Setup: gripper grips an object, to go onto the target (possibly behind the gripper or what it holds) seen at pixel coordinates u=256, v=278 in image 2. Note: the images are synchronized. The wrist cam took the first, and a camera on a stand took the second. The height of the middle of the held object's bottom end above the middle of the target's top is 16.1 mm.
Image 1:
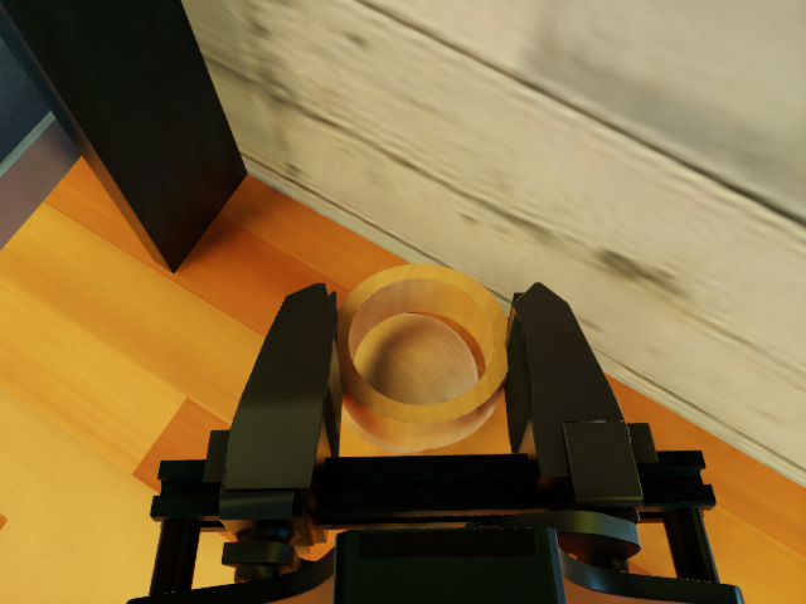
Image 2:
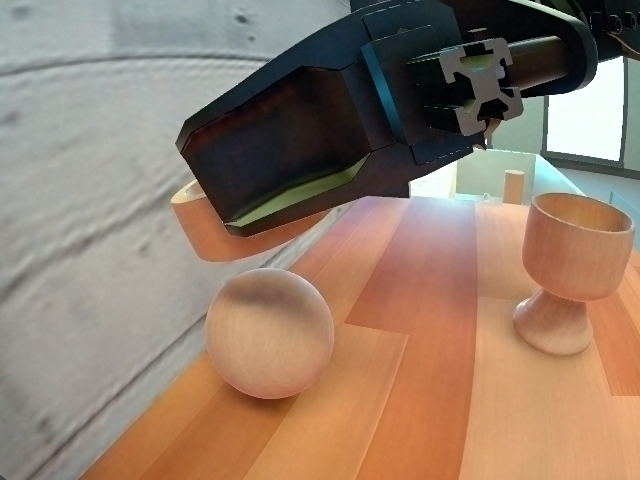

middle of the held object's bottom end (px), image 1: (419, 368)
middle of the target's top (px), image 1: (405, 365)
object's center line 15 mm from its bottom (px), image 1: (421, 338)
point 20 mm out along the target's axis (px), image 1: (407, 346)
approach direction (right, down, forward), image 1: [-0.02, 0.31, 0.95]
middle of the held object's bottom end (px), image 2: (264, 219)
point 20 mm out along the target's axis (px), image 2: (244, 211)
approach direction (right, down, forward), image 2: [0.08, 0.91, 0.41]
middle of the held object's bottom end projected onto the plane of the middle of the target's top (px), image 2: (272, 271)
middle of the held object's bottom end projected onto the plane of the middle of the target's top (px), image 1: (417, 382)
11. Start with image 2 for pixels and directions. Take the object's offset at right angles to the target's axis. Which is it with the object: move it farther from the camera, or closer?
Move it closer to the camera, 2.5 mm.
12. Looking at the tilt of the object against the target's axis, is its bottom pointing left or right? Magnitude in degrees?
right, 13°
